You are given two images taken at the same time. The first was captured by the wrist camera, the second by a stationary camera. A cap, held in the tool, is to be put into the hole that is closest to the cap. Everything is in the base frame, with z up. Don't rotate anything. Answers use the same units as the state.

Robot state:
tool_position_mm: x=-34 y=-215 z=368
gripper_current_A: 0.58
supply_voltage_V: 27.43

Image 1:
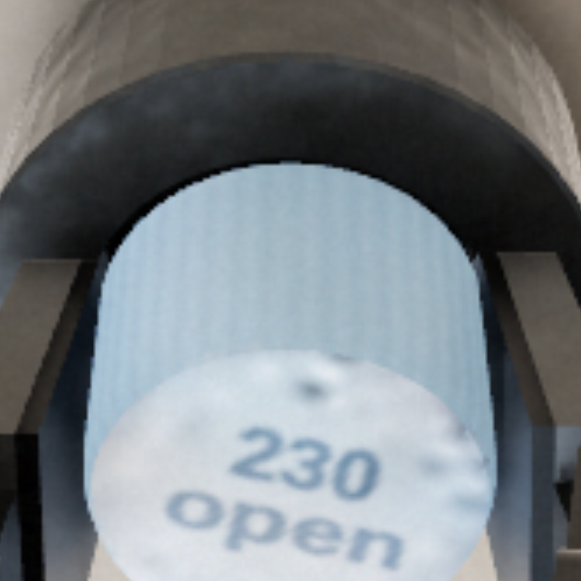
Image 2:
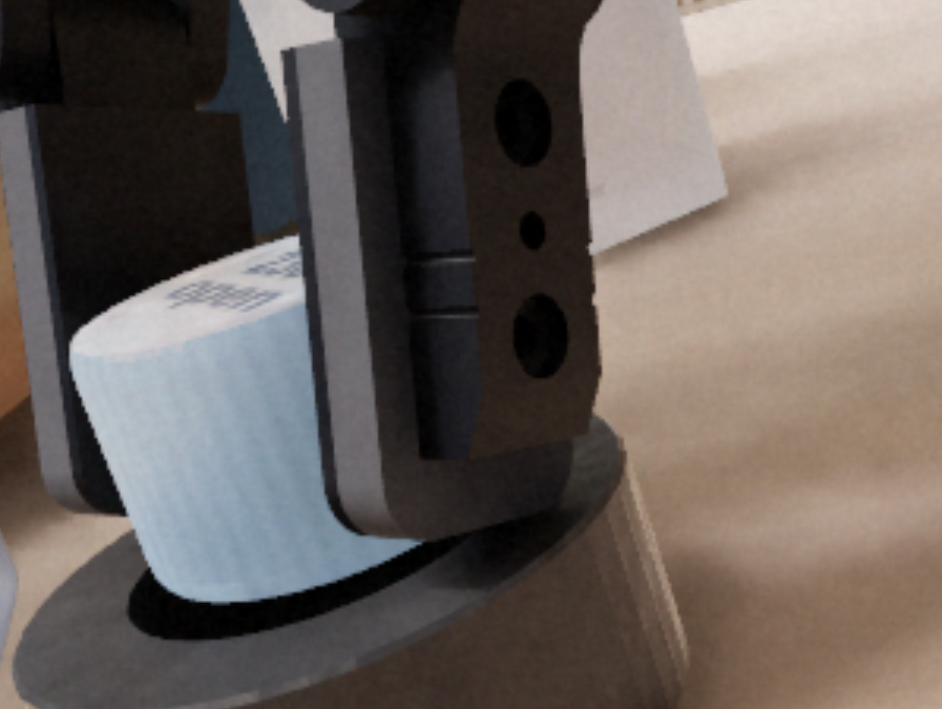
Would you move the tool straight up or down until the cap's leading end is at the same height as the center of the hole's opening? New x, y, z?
x=-34 y=-215 z=367
